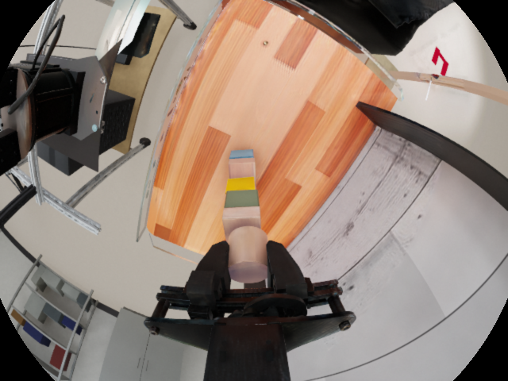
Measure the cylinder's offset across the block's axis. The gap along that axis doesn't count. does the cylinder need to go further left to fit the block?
yes
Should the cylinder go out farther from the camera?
Yes
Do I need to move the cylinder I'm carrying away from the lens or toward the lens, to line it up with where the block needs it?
I need to move it away from the lens.
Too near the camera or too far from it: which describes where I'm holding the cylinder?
Too near the camera.
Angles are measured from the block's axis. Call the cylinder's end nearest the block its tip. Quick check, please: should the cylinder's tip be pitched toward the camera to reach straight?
No
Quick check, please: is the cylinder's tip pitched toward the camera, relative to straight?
Yes
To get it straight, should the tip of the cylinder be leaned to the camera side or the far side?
Lean it 4° to the far side.
